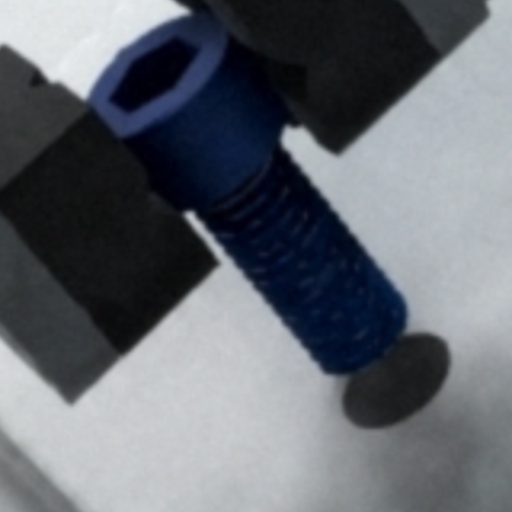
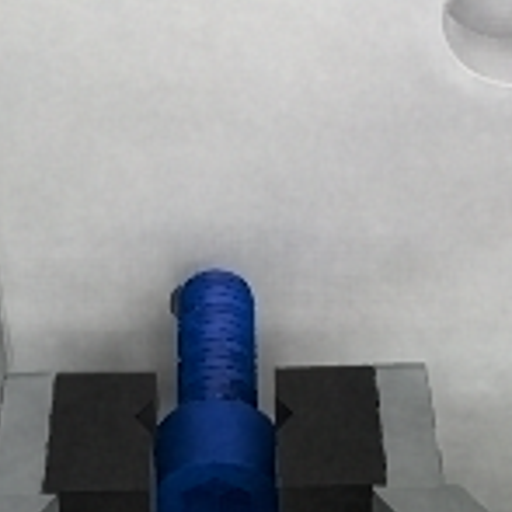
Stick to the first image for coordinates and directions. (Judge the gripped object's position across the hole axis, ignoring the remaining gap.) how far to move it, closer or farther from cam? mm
closer, 3.4 mm
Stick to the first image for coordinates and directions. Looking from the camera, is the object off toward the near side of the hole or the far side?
Far side
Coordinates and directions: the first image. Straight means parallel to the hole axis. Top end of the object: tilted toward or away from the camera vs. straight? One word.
away
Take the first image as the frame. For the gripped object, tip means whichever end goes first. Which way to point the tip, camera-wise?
Away from the camera.
